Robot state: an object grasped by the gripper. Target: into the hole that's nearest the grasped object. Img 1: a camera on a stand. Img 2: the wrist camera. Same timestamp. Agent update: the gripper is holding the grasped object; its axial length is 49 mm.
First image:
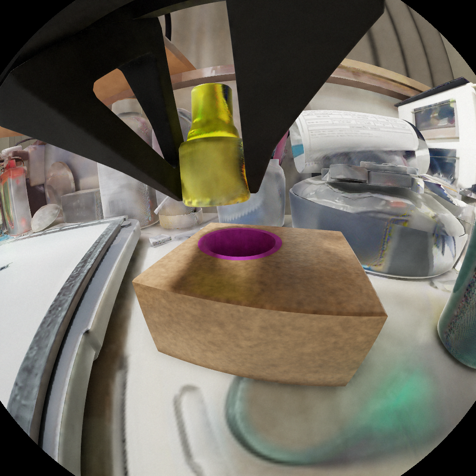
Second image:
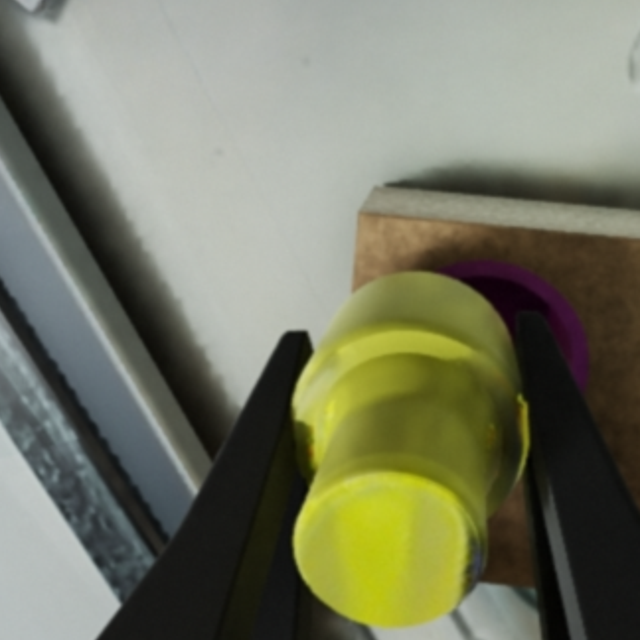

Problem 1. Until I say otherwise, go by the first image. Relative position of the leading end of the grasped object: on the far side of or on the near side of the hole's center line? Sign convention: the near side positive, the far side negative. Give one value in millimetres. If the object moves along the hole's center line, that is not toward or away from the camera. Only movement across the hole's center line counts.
-7.2
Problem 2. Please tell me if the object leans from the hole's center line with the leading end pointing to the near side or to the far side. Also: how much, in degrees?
Near side, 1°
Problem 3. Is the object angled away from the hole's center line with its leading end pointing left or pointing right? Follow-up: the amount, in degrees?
Right, 1°
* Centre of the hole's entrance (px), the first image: (239, 240)
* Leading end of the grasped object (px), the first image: (216, 200)
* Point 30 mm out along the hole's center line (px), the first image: (237, 164)
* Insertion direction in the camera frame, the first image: [0.02, 0.94, 0.35]
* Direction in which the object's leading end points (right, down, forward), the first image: [0.04, 0.94, 0.34]
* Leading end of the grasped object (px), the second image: (418, 367)
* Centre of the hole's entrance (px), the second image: (483, 364)
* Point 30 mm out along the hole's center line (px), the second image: (495, 445)
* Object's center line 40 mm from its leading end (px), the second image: (396, 505)
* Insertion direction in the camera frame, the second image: [0.04, -0.09, 1.00]
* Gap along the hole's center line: 15.3 mm
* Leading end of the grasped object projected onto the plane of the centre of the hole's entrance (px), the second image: (421, 334)
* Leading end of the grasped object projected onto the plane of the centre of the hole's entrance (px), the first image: (218, 235)
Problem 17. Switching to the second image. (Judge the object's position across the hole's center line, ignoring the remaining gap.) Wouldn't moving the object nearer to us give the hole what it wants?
No
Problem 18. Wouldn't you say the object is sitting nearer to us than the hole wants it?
Yes
